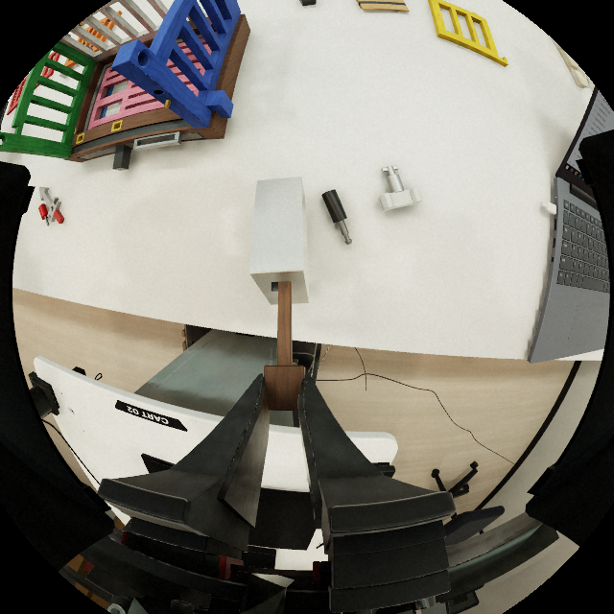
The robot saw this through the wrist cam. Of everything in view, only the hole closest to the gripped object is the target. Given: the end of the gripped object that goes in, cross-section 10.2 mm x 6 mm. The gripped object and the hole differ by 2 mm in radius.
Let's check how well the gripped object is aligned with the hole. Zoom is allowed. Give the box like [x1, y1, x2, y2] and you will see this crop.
[220, 250, 330, 360]
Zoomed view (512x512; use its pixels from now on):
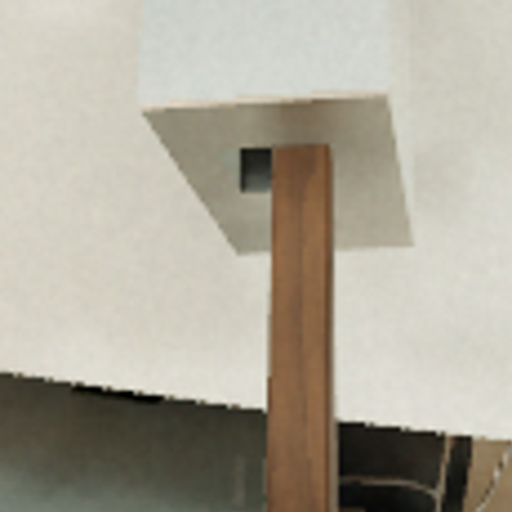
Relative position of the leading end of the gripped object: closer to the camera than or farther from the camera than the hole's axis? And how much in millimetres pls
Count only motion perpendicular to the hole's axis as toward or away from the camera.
Closer, 8.0 mm
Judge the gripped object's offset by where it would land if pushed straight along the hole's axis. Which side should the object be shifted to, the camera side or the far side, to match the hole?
The far side, 8.0 mm.
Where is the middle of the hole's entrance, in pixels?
(271, 170)
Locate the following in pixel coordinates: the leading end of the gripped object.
(304, 152)
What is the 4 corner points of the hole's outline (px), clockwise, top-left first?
(215, 149), (306, 144), (322, 188), (240, 192)
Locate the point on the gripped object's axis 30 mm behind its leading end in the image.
(303, 438)
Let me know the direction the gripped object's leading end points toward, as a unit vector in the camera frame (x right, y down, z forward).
[-0.02, -0.96, 0.27]
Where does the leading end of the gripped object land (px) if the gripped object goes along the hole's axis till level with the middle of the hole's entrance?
(304, 143)
